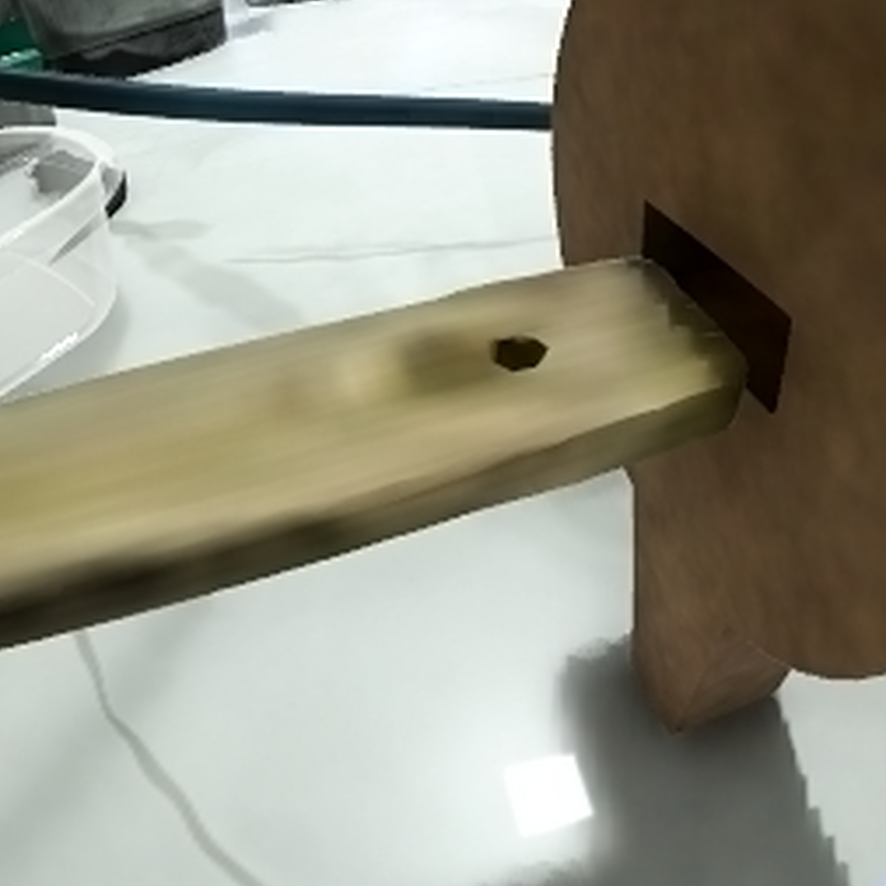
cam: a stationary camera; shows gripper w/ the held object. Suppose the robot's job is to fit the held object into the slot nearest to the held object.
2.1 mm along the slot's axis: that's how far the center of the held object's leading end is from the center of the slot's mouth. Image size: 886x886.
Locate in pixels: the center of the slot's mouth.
(705, 298)
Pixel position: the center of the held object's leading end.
(700, 332)
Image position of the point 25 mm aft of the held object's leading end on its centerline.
(457, 389)
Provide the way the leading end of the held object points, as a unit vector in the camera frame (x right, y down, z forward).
[0.96, -0.23, 0.13]
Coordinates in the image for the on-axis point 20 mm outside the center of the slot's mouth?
(521, 343)
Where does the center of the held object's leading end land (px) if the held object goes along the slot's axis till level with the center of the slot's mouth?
(718, 327)
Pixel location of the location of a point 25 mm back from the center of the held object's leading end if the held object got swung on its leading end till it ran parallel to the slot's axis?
(459, 395)
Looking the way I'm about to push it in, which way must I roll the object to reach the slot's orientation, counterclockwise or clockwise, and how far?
Counterclockwise, 5°.
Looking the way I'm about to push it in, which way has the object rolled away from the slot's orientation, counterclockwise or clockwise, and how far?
Clockwise, 5°.
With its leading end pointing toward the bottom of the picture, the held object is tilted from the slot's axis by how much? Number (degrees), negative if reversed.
1
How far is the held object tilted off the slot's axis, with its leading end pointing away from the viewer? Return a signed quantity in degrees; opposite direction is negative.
-1
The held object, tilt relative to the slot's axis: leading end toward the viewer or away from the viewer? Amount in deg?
1° toward
